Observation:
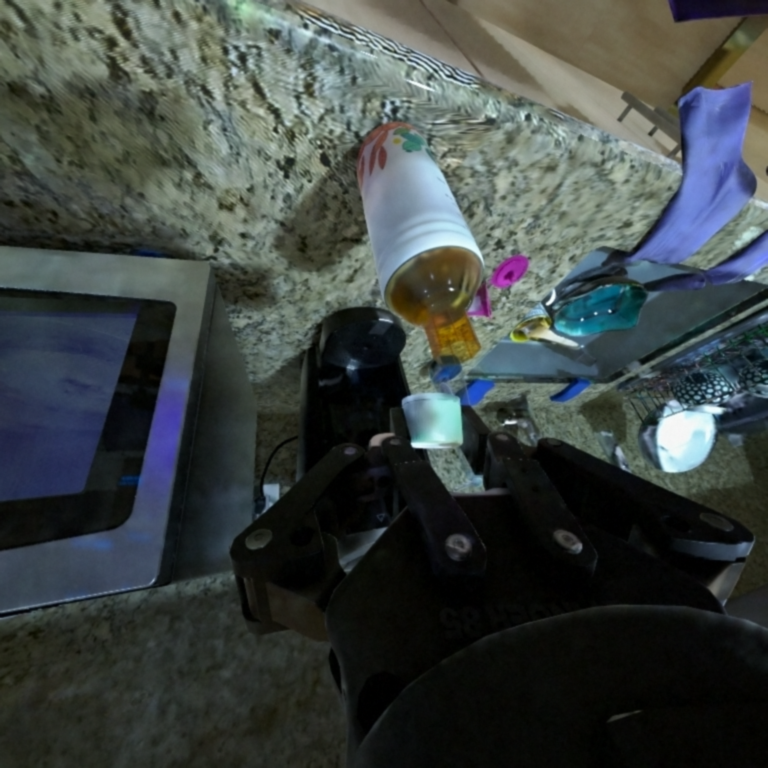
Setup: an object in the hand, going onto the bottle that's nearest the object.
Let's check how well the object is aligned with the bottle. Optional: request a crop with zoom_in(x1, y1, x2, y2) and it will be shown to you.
zoom_in(340, 310, 510, 480)
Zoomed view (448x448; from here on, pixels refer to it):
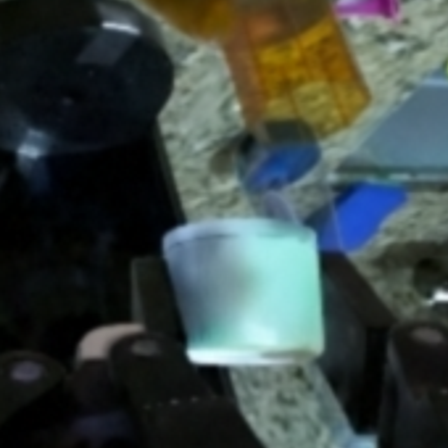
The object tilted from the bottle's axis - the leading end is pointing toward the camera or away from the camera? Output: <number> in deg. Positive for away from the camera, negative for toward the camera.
-6
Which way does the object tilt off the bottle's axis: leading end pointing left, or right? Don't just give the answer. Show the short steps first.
Leading end at [238, 238]
20 mm back along its center line: [241, 333]
If it were straight, that would be at [262, 328]
The difference has a component of 22.1 px left
At about 4.99 px/mm, that's 22.1 / 4.99 = 4.4 mm
Its back end leans asin(4.4 / 20) = 13° that way, so its leading end points right
Answer: right
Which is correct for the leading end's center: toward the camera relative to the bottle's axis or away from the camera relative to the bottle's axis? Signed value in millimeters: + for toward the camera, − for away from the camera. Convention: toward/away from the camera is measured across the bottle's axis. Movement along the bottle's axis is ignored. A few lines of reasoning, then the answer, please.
Leading end at [238, 238], bottle at [309, 114]
Gap along the axis ≈ 20.3 mm
Pushed straight on, it lands at [217, 156]
Its miss has a component of 13.9 px away from the camera
Scale that way ≈ 2.25 px/mm
Offset = 13.9 / 2.25 = 6.2 mm
Answer: -6.2
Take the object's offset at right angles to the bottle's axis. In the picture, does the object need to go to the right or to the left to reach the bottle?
It needs to go to the right.
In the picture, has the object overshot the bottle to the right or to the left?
It has overshot to the left.
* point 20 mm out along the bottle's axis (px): [337, 196]
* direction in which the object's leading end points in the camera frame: [0.02, -0.95, 0.32]
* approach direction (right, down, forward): [-0.16, -0.87, 0.46]
